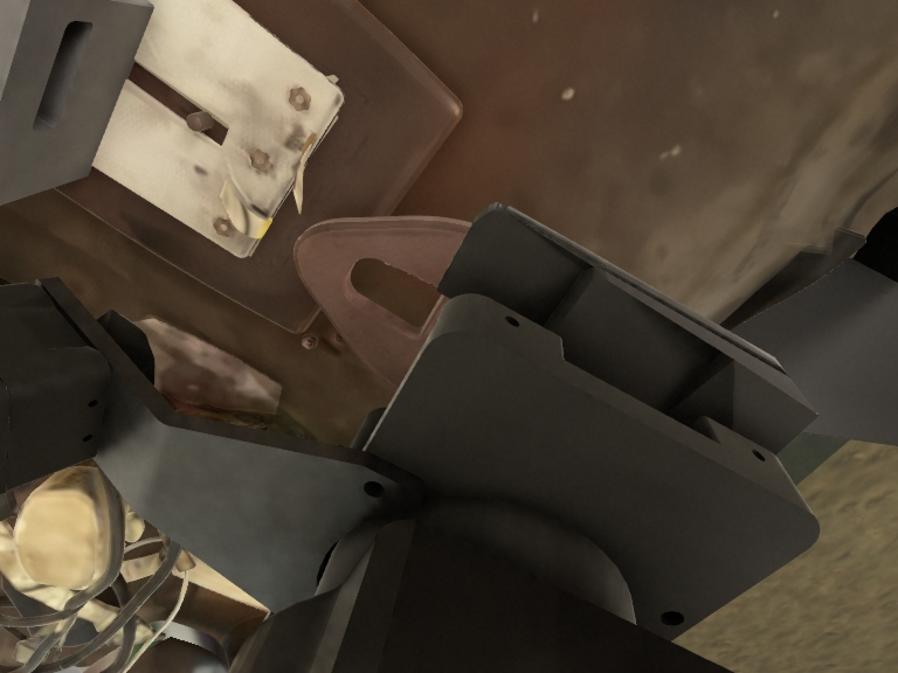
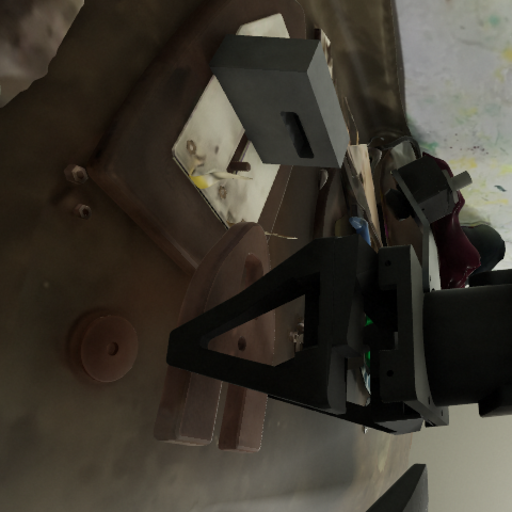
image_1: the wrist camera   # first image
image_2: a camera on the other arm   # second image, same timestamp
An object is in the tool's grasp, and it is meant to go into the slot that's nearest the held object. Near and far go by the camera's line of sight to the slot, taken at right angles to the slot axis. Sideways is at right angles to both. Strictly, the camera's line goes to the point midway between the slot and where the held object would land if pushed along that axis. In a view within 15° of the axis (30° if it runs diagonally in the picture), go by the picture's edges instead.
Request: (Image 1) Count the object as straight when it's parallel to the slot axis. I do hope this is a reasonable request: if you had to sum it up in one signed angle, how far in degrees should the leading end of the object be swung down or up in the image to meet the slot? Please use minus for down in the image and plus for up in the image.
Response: +6.7°
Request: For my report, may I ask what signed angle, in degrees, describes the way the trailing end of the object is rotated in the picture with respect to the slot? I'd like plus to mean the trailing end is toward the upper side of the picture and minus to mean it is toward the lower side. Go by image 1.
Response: +6.7°
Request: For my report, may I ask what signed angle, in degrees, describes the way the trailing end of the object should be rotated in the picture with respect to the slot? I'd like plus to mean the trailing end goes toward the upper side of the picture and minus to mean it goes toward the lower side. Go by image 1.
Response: -6.7°
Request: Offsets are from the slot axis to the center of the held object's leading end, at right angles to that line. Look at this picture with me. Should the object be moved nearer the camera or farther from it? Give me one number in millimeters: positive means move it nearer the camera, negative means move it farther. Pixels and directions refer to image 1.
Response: +4 mm
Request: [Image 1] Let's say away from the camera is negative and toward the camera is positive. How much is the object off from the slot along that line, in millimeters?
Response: -4 mm
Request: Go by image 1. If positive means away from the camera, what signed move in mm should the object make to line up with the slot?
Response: -4 mm
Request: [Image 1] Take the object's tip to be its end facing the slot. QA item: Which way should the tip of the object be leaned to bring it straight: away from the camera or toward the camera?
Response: The tip should be leaned 8.0° toward the camera.
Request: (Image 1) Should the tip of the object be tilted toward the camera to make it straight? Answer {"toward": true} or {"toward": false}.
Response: {"toward": true}
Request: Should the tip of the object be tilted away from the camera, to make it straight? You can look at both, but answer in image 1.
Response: No
